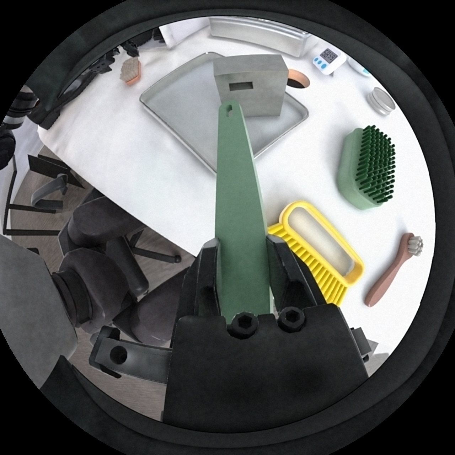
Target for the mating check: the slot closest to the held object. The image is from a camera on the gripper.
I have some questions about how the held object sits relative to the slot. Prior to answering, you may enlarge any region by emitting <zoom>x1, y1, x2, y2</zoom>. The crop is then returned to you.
<zoom>170, 40, 300, 170</zoom>
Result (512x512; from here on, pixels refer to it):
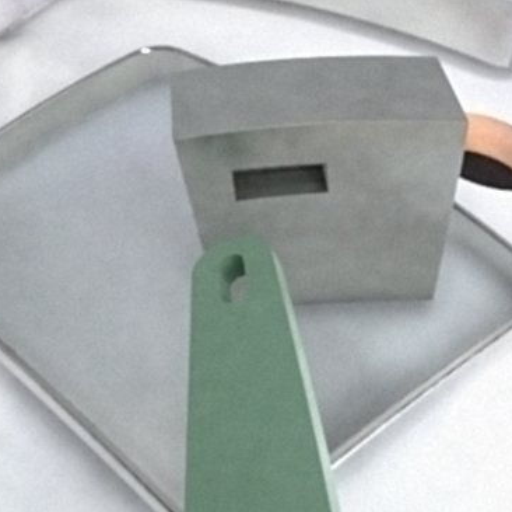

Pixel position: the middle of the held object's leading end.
[234, 249]

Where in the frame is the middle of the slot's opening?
[280, 181]

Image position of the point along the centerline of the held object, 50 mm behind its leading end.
[247, 374]

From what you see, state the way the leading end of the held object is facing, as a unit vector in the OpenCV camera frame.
[-0.05, -0.96, 0.26]

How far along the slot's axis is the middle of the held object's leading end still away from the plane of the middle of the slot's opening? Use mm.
21.9 mm

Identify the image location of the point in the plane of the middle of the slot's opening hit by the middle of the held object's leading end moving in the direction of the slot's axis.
[229, 197]

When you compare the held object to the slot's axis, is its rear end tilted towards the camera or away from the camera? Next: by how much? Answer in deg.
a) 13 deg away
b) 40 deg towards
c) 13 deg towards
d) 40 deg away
c

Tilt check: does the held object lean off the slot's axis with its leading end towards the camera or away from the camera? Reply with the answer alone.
Away

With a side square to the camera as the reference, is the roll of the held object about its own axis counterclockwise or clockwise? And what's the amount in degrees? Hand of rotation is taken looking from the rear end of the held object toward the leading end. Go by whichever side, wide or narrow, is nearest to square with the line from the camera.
Counterclockwise, 19 deg

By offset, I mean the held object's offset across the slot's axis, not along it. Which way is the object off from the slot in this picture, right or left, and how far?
Left, 14.3 mm

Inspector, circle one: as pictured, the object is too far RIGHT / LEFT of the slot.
Left

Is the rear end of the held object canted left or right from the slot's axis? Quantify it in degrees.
Right, 1 deg

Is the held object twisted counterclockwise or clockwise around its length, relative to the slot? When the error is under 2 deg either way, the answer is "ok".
Counterclockwise

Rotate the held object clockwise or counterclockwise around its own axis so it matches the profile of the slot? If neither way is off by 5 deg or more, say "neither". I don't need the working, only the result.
Clockwise

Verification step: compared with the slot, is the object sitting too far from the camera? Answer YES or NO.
YES

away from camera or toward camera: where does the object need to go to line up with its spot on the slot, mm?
toward camera, 4.3 mm
